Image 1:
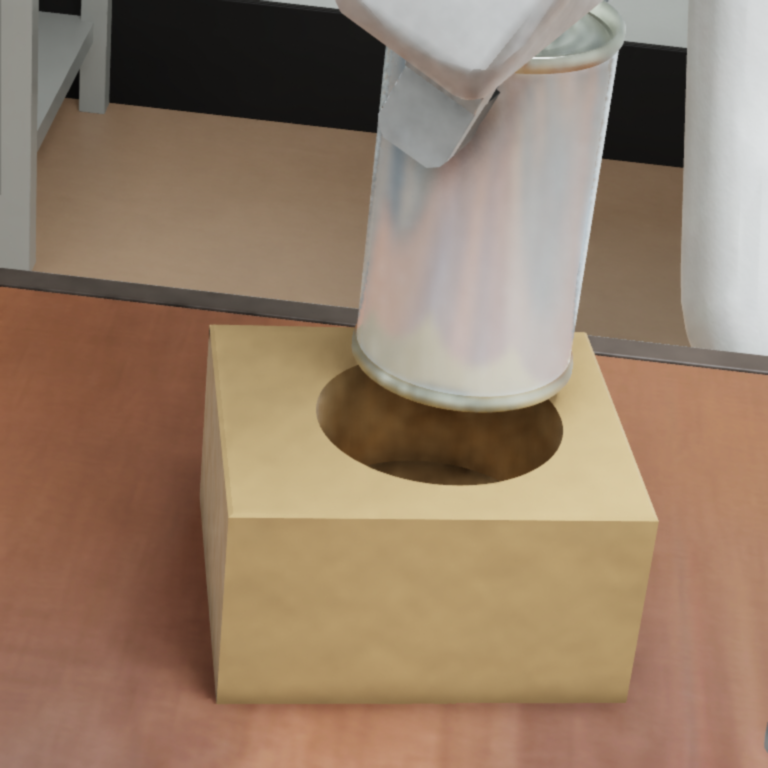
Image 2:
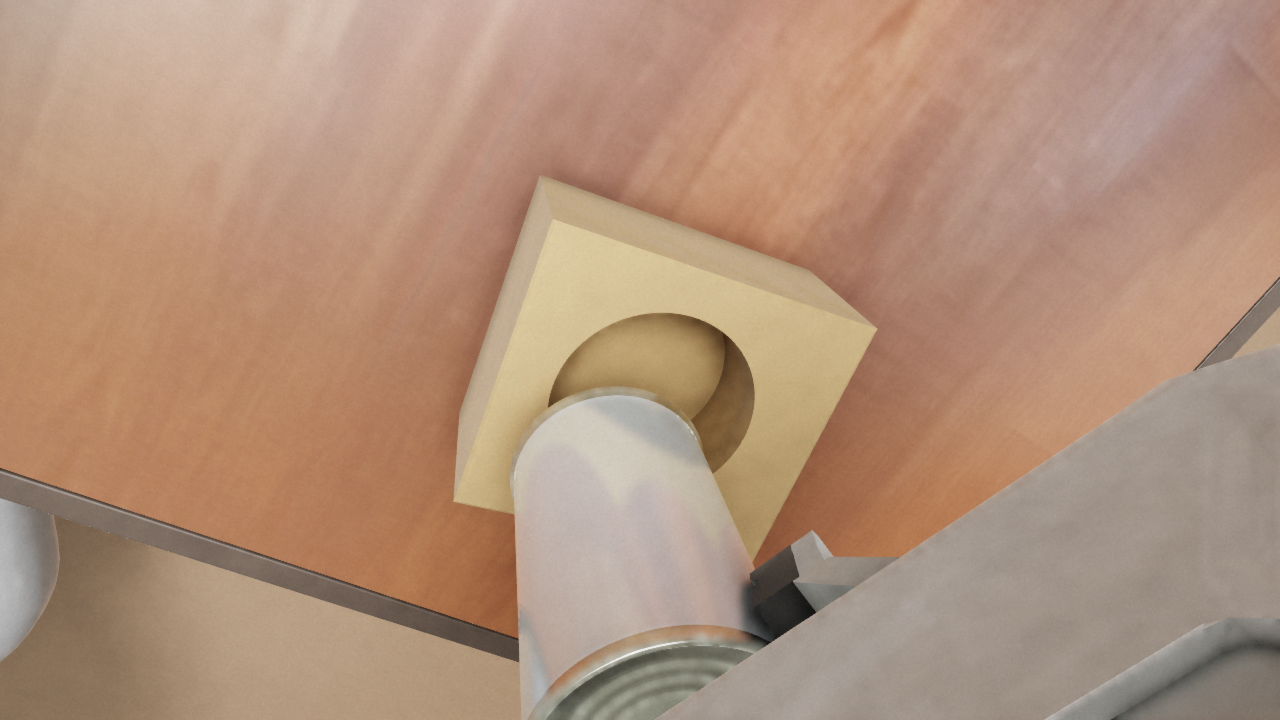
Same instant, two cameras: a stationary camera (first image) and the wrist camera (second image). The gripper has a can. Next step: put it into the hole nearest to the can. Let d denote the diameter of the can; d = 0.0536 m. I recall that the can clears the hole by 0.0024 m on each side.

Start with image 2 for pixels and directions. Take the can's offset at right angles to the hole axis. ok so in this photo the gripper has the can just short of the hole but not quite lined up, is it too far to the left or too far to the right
too far to the left

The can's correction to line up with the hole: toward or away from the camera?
Toward

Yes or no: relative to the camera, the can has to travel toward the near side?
Yes
